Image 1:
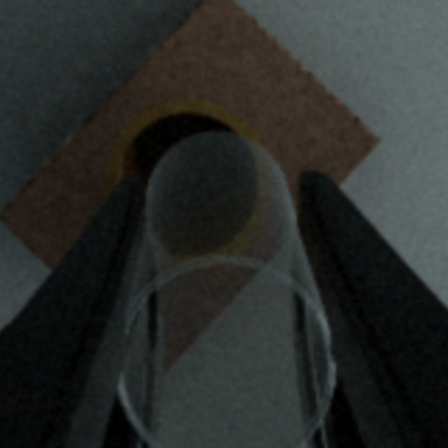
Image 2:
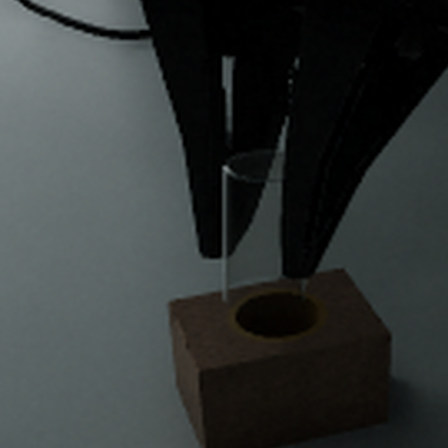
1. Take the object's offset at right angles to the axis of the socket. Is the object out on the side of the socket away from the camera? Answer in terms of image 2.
Yes
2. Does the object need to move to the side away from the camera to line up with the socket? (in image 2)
No
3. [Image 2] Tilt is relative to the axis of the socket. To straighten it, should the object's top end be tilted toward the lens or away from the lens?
Toward the lens, 3 degrees.
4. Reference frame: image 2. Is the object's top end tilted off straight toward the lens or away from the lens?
Away from the lens, 3 degrees.
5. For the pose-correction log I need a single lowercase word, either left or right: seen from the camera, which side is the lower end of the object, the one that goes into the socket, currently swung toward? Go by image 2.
left
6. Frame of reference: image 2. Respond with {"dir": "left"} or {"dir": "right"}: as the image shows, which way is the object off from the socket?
{"dir": "left"}
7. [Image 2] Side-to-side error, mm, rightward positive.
-4 mm
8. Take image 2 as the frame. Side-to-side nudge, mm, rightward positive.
4 mm
